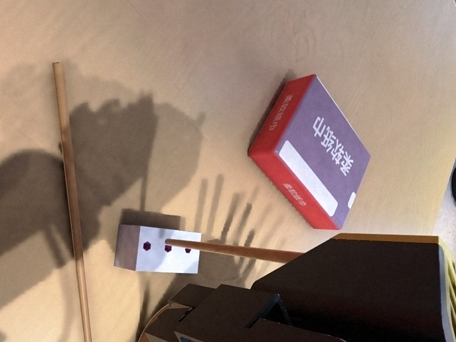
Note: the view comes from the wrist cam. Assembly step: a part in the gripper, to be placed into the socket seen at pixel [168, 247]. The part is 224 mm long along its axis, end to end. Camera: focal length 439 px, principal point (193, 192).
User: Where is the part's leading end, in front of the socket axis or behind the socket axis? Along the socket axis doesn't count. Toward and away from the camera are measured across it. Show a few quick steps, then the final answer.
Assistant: Leading end at (167, 241), socket at (168, 247)
Gap along the axis ≈ 9.5 mm
Pushed straight in, it lands at (159, 241)
Its miss has a component of 9.1 px toward the viewer
Scale that way ≈ 1.14 px/mm
Offset = 9.1 / 1.14 = 8.0 mm
=> in front

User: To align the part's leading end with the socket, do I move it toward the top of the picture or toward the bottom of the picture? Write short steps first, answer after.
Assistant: Leading end at (167, 241), socket at (168, 247)
Gap along the axis ≈ 9.5 mm
Pushed straight in, it lands at (159, 241)
Its miss has a component of 5.9 px toward the top of the picture
Scale that way ≈ 1.4 px/mm
Offset = 5.9 / 1.4 = 4.2 mm
=> down

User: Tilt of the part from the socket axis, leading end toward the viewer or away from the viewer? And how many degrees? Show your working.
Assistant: If it were straight, the part would be seen about 35° from end-on
It's seen about 31° from end-on
Its back end leans 35 - 31 = 4° toward the viewer, so its leading end points away from the viewer
=> away, 4 deg

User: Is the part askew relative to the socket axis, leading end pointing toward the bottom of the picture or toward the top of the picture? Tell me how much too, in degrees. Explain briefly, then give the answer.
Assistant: Leading end at (167, 241)
50 mm back along its center line: (209, 247)
If it were straight, that would be at (213, 247)
The difference has a component of 0.7 px toward the bottom of the picture
At about 1.66 px/mm, that's 0.7 / 1.66 = 0.4 mm
Its back end leans asin(0.4 / 50) = 0° that way
=> 0 deg

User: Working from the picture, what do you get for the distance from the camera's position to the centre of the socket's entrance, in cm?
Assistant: 32.3 cm

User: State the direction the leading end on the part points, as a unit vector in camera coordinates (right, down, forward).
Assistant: [-0.56, 0.03, 0.83]

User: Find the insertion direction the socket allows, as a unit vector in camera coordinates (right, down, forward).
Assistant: [-0.61, 0.02, 0.79]

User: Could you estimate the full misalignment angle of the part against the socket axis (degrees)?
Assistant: 3 deg
